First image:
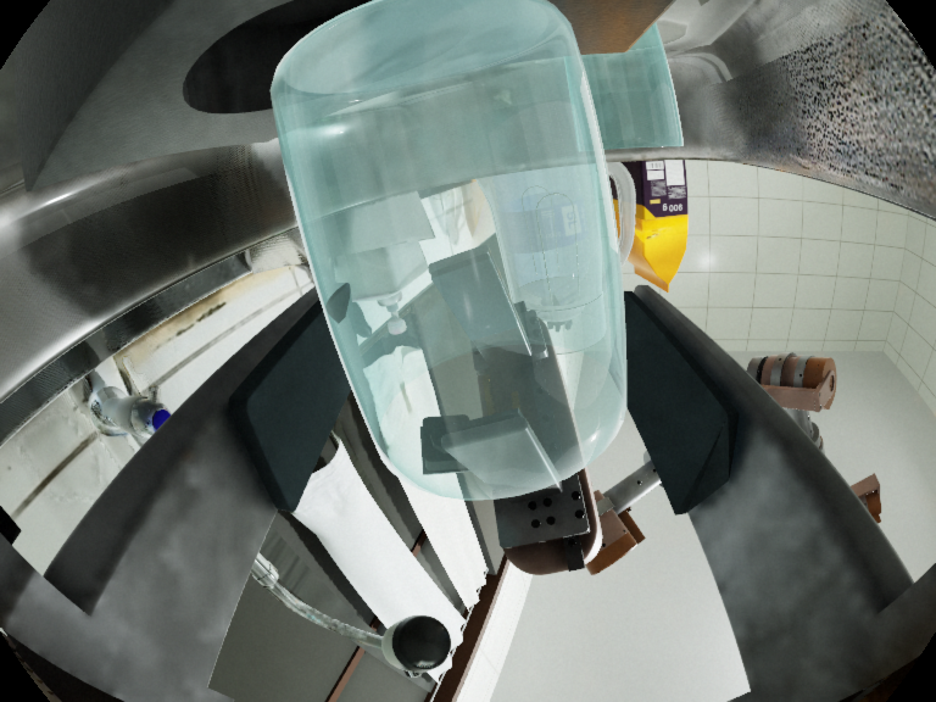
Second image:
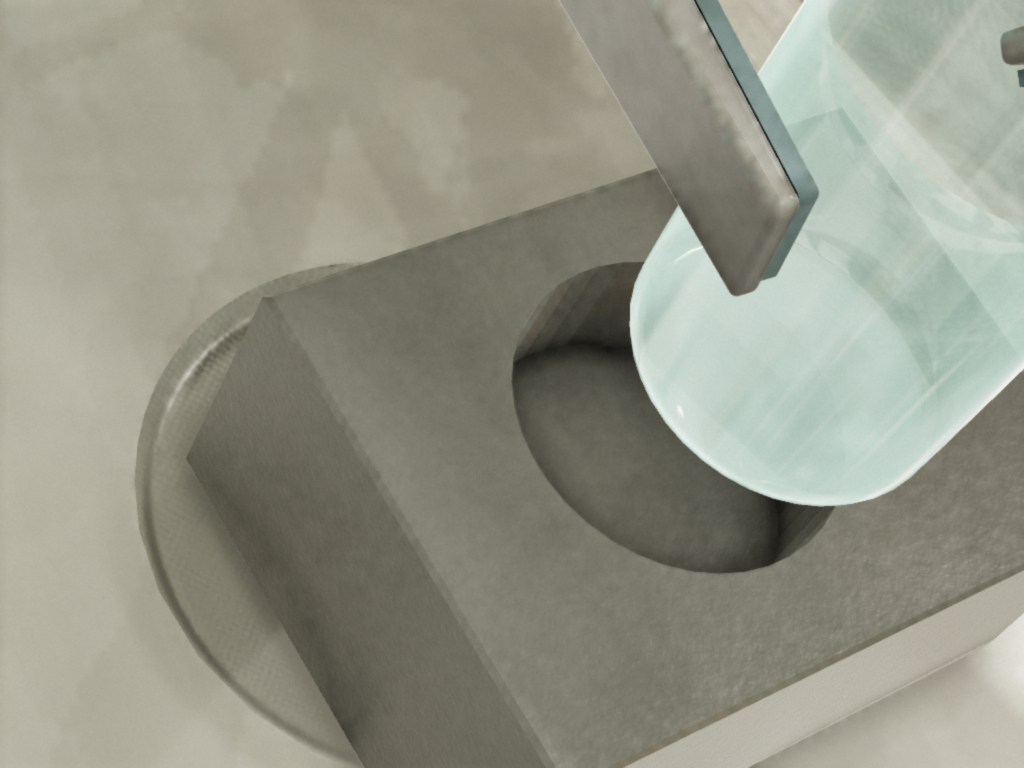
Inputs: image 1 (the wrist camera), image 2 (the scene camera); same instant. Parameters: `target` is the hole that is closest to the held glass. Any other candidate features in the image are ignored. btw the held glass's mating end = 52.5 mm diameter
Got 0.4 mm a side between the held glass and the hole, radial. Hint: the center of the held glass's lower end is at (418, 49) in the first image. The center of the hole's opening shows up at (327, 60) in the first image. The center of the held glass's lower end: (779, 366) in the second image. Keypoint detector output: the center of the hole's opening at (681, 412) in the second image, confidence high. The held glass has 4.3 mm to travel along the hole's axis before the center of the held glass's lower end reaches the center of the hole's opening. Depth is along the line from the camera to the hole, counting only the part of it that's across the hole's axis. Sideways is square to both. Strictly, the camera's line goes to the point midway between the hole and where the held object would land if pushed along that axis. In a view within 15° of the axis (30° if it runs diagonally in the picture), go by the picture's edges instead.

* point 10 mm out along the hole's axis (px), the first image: (337, 106)
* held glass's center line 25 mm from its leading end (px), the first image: (449, 181)
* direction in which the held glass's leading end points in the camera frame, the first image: [-0.21, -0.87, -0.45]
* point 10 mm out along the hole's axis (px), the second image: (708, 377)
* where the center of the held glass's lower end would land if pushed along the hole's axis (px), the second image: (767, 381)
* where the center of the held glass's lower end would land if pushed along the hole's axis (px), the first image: (413, 29)

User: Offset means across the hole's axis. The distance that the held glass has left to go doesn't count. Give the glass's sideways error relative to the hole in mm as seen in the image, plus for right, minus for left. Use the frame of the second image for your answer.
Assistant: +7.1 mm

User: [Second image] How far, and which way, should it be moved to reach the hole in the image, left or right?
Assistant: 7.1 mm left

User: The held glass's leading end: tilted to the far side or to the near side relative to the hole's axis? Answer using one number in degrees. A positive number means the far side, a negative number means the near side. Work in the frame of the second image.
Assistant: -1

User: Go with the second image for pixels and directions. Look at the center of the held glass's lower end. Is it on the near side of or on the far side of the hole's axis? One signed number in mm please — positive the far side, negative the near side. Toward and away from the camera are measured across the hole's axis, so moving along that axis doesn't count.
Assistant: 15.3

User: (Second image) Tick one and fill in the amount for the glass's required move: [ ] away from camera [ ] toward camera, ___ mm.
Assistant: Toward camera, 15.3 mm

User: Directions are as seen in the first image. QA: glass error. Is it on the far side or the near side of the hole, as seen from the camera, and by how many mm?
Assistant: Near side, 5.4 mm

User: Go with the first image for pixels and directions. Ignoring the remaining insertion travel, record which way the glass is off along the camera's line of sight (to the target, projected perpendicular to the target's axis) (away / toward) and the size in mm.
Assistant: Toward, 5.4 mm
